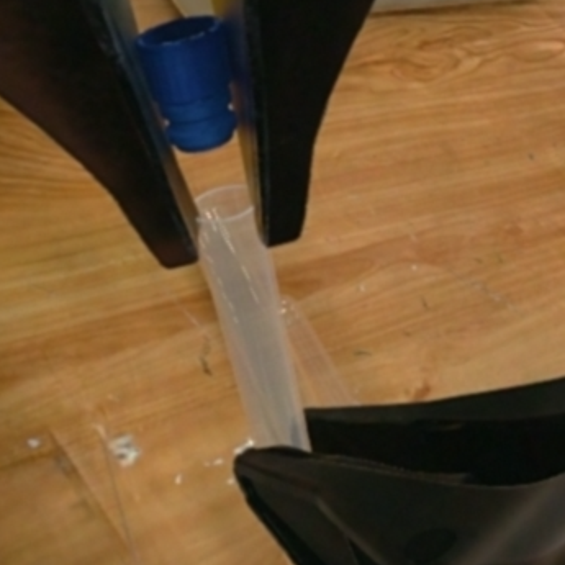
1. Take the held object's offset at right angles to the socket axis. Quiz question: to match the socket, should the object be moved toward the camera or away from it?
Away from it
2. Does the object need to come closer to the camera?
No.
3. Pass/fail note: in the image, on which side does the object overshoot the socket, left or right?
Left
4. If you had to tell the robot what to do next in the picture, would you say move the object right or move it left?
I'd say move it right.
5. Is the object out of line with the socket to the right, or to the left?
left
